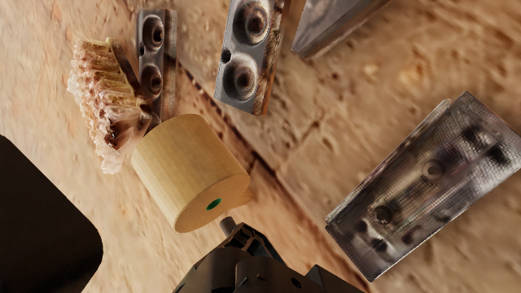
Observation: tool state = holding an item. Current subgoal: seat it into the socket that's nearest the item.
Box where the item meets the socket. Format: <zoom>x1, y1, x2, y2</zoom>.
<zoom>180, 160, 280, 260</zoom>
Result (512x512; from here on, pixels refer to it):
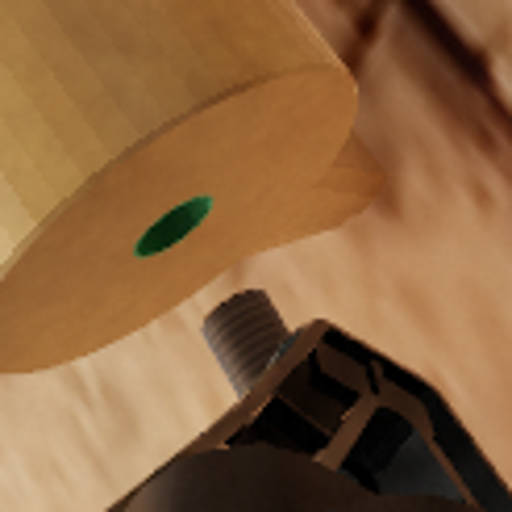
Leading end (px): [230, 306]
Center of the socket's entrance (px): [174, 226]
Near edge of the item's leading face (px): [224, 297]
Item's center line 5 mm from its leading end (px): [258, 353]
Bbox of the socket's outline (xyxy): [136, 197, 210, 255]
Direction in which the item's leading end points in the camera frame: [-0.53, -0.76, 0.38]
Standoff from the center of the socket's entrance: 8 mm
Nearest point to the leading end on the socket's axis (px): [224, 297]
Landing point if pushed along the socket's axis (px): [180, 236]

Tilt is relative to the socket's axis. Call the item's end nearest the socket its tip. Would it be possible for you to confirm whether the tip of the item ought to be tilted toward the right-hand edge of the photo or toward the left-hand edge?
It ought to be tilted toward the left-hand edge.

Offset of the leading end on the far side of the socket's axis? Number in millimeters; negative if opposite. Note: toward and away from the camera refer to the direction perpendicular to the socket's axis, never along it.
+3

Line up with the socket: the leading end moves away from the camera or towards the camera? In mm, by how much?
Towards, 3 mm
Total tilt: 5.0°
